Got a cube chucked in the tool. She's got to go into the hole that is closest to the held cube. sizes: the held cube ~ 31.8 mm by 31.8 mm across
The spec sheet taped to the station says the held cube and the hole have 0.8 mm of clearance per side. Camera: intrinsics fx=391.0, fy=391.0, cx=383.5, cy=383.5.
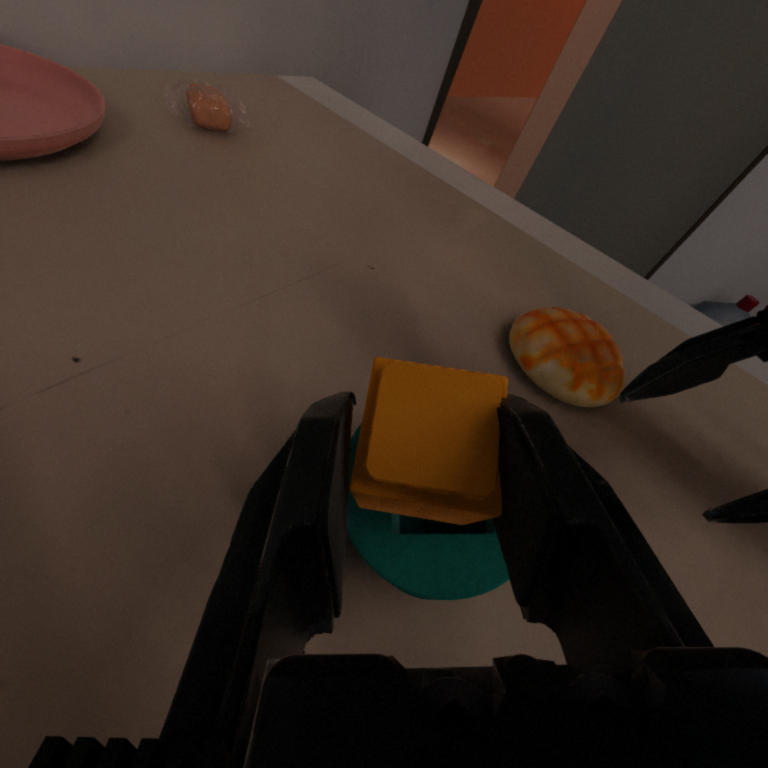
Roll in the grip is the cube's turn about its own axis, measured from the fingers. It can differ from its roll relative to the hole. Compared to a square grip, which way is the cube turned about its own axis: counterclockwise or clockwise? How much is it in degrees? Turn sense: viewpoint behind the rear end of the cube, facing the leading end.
9° clockwise

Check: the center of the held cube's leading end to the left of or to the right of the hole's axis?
Left

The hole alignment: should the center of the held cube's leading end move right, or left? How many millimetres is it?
6.4 mm right

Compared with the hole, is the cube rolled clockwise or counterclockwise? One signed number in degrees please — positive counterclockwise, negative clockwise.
-9

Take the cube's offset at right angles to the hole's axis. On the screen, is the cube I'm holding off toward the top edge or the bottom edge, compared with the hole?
top

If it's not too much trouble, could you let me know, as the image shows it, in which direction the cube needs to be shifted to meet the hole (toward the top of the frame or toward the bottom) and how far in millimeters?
Toward the bottom of the frame, 3.2 mm

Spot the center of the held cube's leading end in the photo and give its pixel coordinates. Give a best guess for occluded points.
(417,463)

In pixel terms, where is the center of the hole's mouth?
(439,481)

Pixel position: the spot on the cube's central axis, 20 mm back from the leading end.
(424,448)

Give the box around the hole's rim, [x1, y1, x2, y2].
[391, 432, 495, 533]

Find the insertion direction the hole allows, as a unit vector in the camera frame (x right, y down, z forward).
[0.14, 0.39, 0.91]

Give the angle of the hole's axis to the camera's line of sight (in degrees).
9

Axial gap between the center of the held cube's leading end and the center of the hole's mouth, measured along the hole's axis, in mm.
Hard to tell when looking along the axis: probably 8 to 23 mm. A side view would help.

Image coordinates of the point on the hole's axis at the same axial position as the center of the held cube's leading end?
(439,473)

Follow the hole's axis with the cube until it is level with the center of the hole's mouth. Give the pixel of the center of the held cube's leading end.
(420,472)
